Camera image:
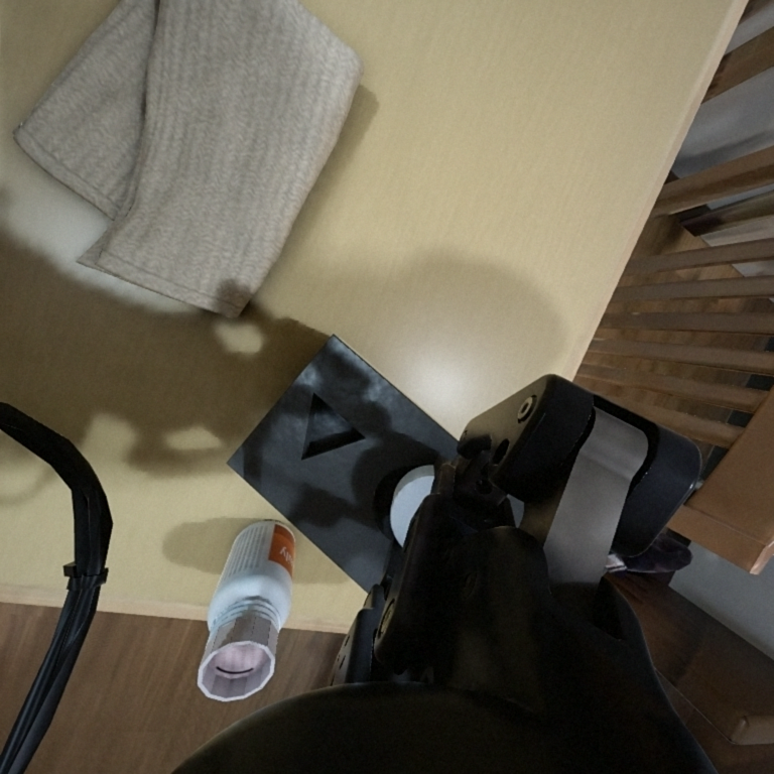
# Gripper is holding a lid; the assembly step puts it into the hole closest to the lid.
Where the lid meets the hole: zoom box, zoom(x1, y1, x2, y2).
zoom(340, 340, 580, 580)
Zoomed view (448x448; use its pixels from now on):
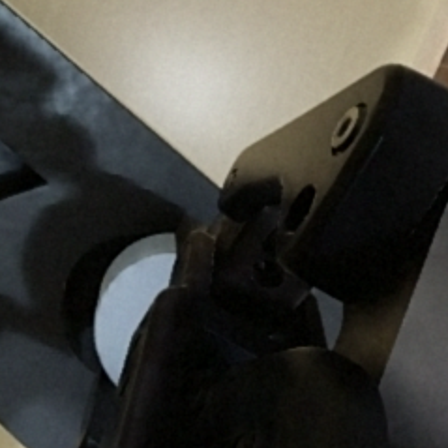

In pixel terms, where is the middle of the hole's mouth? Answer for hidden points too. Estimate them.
(136, 311)

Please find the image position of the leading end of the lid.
(173, 307)

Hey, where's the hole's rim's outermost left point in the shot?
(60, 316)

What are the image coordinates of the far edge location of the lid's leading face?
(181, 381)

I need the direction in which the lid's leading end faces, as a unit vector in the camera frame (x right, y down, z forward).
[0.12, -0.02, 0.99]

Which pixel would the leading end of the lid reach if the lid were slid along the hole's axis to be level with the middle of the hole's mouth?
(171, 298)

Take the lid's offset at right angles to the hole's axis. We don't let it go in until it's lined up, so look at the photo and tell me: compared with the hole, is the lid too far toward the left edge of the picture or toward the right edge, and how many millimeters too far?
Toward the right edge, 11.1 mm

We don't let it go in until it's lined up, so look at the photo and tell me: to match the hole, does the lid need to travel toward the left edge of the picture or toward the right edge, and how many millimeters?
Toward the left edge, 11.1 mm

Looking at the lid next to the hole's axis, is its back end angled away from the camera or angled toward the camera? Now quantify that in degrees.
0°

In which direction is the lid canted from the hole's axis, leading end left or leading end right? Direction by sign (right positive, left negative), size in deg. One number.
2

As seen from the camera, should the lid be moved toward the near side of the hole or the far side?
far

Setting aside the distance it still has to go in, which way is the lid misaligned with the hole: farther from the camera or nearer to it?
Nearer

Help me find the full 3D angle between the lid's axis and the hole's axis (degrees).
2°
